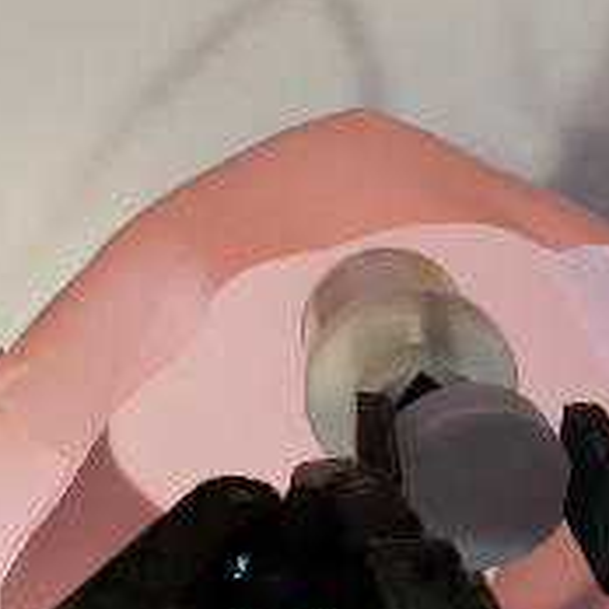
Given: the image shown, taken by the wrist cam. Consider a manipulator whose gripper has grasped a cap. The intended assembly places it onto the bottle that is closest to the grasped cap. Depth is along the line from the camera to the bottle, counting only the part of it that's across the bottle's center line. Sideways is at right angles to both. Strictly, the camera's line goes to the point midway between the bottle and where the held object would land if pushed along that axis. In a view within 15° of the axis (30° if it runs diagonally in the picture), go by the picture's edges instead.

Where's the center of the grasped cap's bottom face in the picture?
[465, 463]
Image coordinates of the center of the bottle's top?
[428, 432]
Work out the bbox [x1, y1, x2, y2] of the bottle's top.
[360, 368, 495, 493]
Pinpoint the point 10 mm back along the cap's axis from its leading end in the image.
[475, 489]
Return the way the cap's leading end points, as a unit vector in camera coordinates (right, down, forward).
[-0.03, -0.42, 0.91]
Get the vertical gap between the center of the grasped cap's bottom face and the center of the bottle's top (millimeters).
9.3 mm
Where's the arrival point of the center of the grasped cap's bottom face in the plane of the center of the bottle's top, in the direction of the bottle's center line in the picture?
[456, 445]
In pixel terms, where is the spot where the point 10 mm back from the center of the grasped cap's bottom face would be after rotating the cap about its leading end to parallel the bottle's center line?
[476, 484]
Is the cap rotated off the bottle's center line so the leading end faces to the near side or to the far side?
Near side
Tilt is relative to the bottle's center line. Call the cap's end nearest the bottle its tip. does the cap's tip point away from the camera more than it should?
no
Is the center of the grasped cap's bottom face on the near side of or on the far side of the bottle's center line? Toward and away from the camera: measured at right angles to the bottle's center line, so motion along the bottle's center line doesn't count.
Far side
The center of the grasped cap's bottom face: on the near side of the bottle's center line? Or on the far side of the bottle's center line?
Far side
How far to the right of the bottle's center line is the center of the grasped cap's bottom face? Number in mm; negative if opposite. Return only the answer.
+4.6
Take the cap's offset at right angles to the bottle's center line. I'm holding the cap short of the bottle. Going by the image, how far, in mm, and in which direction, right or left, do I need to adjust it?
4.6 mm, left
